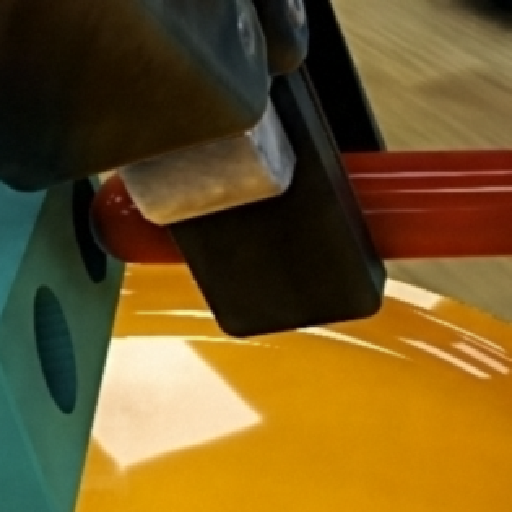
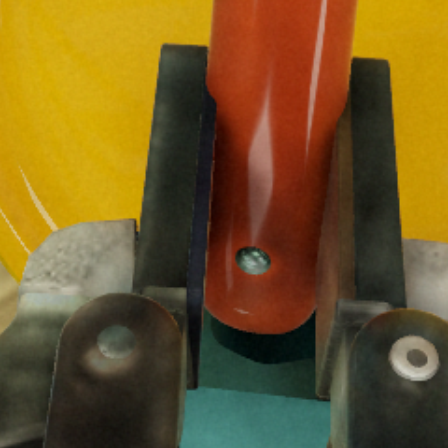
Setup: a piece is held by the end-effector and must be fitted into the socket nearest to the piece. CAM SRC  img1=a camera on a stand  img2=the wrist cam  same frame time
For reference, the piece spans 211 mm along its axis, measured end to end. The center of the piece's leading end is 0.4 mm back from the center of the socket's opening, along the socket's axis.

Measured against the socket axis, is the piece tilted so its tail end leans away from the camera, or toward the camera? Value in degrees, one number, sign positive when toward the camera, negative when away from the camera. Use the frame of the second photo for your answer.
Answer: -5
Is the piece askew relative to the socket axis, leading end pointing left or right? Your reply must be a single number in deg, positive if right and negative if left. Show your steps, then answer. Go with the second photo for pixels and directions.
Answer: Leading end at [255, 319]
30 mm back along its center line: [270, 148]
If it were straight, that would be at [224, 165]
The difference has a component of 48.5 px right
At about 8.17 px/mm, that's 48.5 / 8.17 = 5.9 mm
Its tail end leans asin(5.9 / 30) = 11° that way, so its leading end points left
So: -11
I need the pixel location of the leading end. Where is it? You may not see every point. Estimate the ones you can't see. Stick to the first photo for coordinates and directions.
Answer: [93, 214]
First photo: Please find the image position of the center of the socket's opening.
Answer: [90, 228]
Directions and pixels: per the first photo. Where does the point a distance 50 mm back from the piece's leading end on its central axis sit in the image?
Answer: [469, 201]
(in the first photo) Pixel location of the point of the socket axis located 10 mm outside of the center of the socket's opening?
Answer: [159, 211]
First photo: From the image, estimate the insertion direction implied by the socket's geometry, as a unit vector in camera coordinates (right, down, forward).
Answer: [-0.93, 0.18, 0.32]
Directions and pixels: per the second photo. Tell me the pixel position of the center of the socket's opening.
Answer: [276, 319]
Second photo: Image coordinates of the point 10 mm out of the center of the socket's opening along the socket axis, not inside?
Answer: [268, 272]
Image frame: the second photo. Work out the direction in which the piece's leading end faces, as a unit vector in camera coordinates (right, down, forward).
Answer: [-0.05, 0.77, 0.63]
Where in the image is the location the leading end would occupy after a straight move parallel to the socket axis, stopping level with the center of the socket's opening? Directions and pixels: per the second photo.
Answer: [255, 321]
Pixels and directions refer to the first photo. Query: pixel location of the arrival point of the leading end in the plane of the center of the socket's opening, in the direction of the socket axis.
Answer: [90, 214]
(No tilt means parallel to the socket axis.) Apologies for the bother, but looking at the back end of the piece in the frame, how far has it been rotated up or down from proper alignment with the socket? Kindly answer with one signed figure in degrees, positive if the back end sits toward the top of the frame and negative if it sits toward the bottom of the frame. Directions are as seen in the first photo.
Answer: -11°
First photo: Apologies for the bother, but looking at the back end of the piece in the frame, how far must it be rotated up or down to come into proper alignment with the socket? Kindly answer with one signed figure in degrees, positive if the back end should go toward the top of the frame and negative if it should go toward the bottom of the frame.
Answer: +11°
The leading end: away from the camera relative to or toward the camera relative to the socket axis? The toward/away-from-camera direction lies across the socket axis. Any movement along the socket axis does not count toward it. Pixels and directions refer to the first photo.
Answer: Away
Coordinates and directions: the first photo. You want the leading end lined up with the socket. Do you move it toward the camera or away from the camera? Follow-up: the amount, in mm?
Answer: Toward, 2.4 mm
